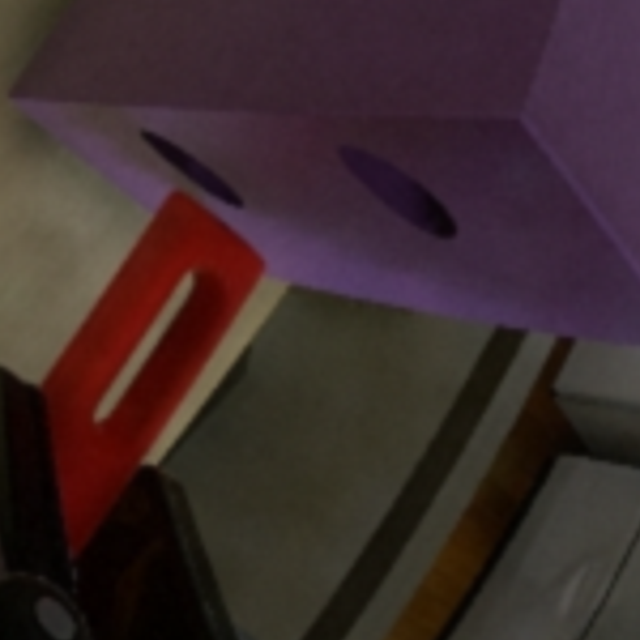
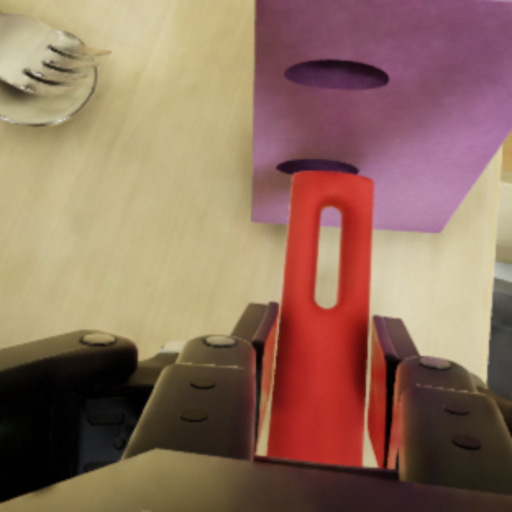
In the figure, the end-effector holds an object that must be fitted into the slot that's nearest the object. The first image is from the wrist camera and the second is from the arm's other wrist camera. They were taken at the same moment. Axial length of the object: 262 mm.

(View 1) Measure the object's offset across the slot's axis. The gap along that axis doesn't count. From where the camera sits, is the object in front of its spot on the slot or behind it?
in front
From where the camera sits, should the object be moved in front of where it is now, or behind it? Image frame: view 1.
behind
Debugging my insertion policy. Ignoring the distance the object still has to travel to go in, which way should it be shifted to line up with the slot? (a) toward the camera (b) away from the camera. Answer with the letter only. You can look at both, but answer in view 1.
b
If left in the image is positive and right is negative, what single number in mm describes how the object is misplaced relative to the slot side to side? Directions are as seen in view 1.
-8.3 mm
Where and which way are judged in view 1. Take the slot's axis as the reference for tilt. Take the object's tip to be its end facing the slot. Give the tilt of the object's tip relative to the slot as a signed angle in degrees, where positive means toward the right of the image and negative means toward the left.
+4°
